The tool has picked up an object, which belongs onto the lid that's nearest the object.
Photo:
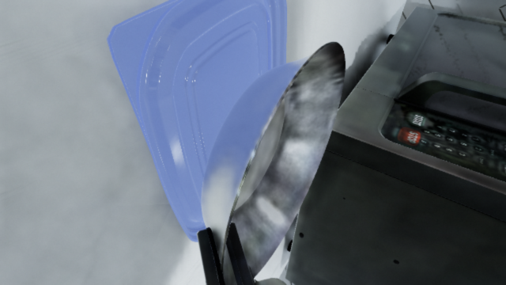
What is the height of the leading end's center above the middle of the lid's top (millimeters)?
15.0 mm
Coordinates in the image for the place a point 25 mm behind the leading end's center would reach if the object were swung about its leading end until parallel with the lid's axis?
(290, 167)
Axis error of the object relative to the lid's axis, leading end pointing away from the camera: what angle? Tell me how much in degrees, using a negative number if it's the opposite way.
-1
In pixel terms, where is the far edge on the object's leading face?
(274, 158)
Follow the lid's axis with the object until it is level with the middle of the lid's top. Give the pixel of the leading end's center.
(230, 141)
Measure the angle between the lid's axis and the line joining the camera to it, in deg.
63°
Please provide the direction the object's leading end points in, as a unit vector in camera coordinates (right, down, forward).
[-0.85, -0.36, 0.38]
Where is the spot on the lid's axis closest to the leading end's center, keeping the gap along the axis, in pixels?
(259, 133)
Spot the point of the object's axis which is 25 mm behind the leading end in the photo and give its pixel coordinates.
(290, 167)
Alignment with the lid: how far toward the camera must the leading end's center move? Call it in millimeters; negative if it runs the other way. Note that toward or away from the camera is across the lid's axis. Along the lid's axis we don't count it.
-0.3
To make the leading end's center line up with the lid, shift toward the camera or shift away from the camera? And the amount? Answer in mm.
away, 0.3 mm
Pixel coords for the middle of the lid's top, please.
(237, 124)
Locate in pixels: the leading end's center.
(251, 150)
